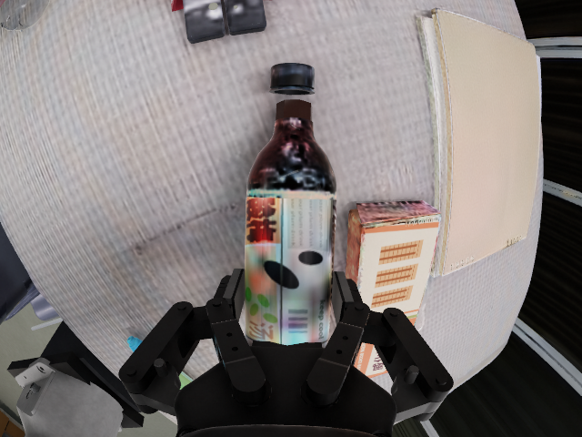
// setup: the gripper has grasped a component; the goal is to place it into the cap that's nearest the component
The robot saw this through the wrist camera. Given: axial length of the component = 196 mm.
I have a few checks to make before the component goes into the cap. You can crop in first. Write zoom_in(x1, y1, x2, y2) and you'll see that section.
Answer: zoom_in(200, 30, 390, 220)
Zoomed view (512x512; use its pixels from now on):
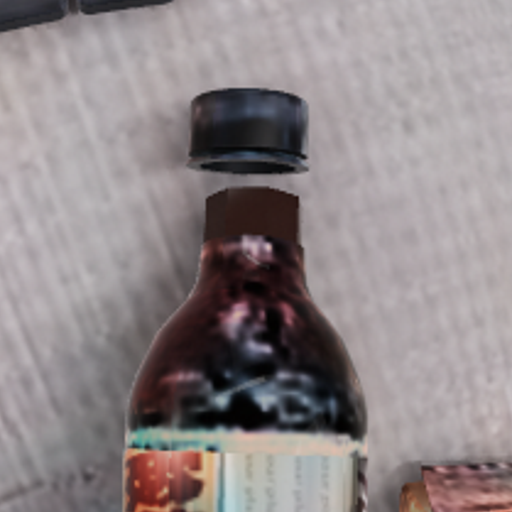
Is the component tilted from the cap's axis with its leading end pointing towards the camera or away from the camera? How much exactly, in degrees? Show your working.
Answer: If it were straight, the component would be seen about 85° from end-on
It's seen about 70° from end-on
Its tail end leans 85 - 70 = 15° towards the camera, so its leading end points away from the camera
=> away, 15 degrees
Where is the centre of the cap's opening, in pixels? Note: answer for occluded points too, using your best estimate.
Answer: [247, 167]
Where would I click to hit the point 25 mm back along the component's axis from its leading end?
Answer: [251, 295]
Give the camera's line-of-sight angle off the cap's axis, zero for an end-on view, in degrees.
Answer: 82 degrees
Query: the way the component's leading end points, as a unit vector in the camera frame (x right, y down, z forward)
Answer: [0.03, -1.00, -0.09]
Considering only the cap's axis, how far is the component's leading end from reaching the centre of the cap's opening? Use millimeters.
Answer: 8.8 mm
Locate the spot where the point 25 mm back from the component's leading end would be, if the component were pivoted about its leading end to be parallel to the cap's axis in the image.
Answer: [252, 297]
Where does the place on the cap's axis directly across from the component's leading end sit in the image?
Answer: [246, 201]
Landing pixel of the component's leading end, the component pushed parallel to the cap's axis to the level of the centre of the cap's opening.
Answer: [256, 169]
